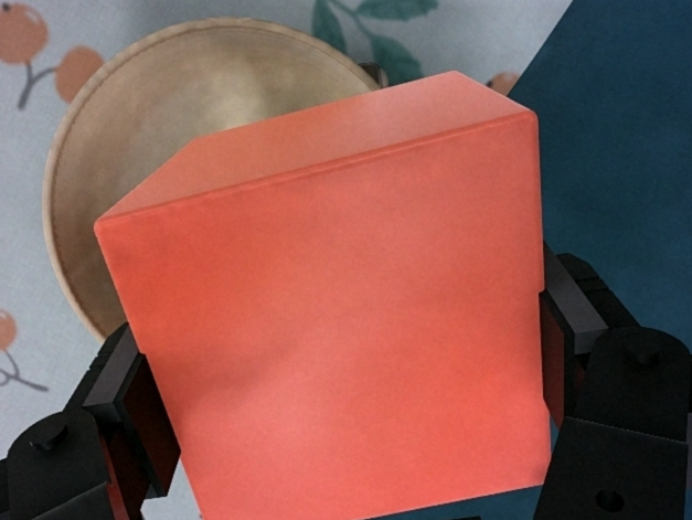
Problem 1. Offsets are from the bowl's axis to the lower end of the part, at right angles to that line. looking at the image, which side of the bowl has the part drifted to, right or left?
right

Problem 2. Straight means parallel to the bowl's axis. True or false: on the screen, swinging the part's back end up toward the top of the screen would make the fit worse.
False

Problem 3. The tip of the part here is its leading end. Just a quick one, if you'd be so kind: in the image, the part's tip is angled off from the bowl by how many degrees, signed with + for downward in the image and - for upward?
-11°

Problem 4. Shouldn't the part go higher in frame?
Yes
